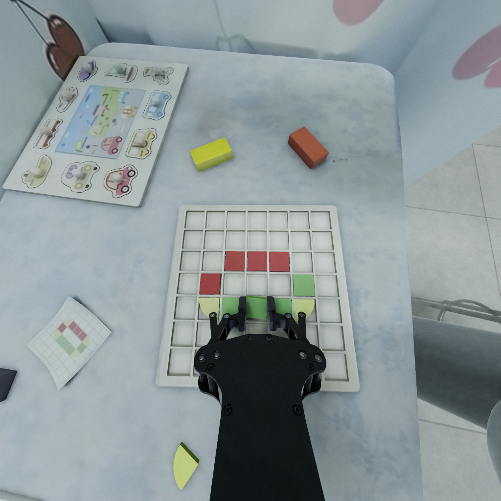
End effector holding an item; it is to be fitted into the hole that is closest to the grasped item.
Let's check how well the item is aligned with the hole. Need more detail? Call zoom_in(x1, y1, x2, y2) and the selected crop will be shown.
zoom_in(210, 250, 310, 350)
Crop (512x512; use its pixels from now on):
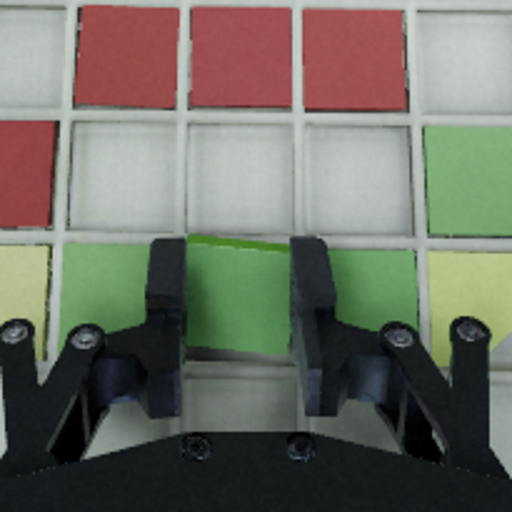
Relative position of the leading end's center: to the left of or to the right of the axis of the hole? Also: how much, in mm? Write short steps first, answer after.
Leading end at (237, 290), hole at (239, 305)
Gap along the axis ≈ 9.2 mm
Pushed straight in, it lands at (236, 284)
Its miss has a component of 2.4 px left
Scale that way ≈ 4.19 px/mm
Offset = 2.4 / 4.19 = 0.6 mm
=> left, 0.6 mm
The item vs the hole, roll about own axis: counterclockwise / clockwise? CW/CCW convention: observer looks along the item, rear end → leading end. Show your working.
Across its leading end, its midline runs from (181, 284) to (293, 296)
Matched to the hole, that would run from (181, 289) to (294, 291)
So it's rolled about 6° clockwise
=> clockwise
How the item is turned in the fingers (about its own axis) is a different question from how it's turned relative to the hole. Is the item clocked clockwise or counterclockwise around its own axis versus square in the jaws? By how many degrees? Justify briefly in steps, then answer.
Across its leading end, its midline runs from (181, 284) to (293, 296)
Square in the fingers, that would run from (181, 290) to (294, 290)
So it's rolled about 7° clockwise
=> clockwise, 7 degrees
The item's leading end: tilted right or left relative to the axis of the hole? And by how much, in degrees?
Hard to tell from this view: probably between 22 degrees left and 11 degrees right. A closer look or another angle would help.
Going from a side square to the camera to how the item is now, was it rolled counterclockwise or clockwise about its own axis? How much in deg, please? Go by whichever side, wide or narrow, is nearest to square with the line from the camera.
clockwise, 10 degrees
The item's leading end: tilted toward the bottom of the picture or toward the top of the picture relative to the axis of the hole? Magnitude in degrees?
Can't tell exactly from this view: probably between 48 degrees up and 16 degrees up. I'd look again from closer, or from another side.
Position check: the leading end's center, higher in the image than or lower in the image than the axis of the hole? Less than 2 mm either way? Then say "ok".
higher
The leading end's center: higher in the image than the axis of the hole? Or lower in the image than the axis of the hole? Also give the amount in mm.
higher, 4.6 mm
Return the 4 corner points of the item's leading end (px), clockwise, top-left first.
(187, 233), (301, 245), (285, 344), (175, 333)
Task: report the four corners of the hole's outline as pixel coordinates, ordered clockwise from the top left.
(184, 245), (295, 247), (296, 367), (182, 365)
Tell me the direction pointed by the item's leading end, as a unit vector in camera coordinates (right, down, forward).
[0.00, -0.24, 0.97]
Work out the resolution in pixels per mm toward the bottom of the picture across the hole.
4.5
